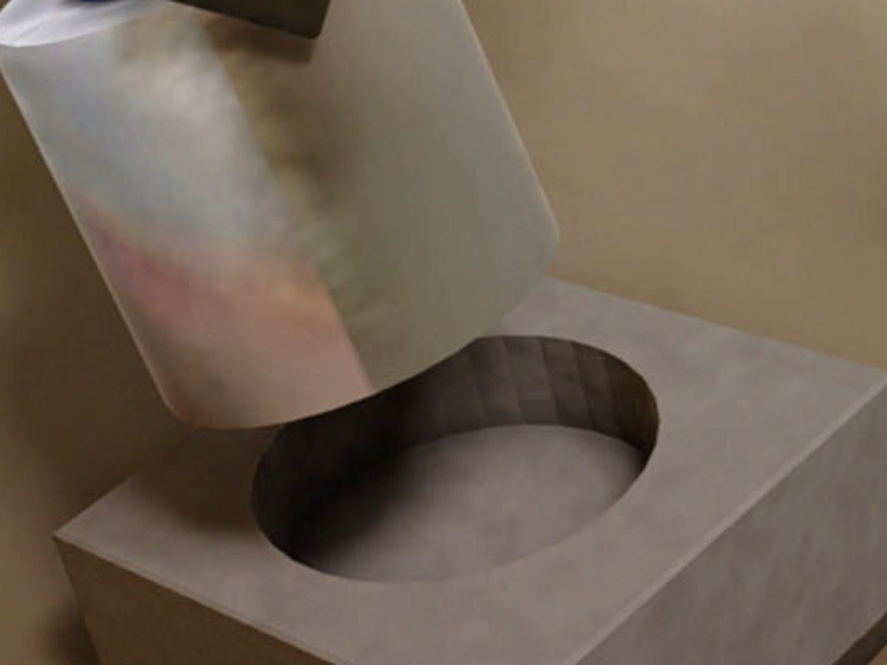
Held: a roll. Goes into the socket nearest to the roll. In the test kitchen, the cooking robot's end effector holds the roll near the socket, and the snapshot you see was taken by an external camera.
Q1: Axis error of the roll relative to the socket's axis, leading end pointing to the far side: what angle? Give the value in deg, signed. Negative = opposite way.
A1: -8
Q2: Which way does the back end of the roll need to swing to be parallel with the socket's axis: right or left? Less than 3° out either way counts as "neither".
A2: Right
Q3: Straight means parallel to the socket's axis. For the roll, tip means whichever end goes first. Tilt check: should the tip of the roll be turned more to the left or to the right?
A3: left
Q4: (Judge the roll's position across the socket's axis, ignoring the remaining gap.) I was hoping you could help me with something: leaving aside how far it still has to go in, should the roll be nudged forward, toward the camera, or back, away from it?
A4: back
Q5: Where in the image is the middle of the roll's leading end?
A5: (358, 308)
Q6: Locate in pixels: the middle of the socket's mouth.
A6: (452, 451)
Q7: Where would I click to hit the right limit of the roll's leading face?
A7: (556, 223)
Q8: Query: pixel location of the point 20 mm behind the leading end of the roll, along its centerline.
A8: (297, 176)
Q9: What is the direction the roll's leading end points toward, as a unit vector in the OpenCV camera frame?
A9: [0.40, 0.84, 0.38]
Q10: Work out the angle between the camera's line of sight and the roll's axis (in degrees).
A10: 69
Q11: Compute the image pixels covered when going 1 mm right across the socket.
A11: 7.4
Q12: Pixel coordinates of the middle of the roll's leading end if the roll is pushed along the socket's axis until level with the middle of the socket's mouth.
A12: (404, 467)
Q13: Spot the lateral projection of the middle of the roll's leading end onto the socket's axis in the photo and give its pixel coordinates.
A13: (409, 291)
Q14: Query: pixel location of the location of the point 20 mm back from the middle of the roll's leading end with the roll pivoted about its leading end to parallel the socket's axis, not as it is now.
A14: (321, 177)
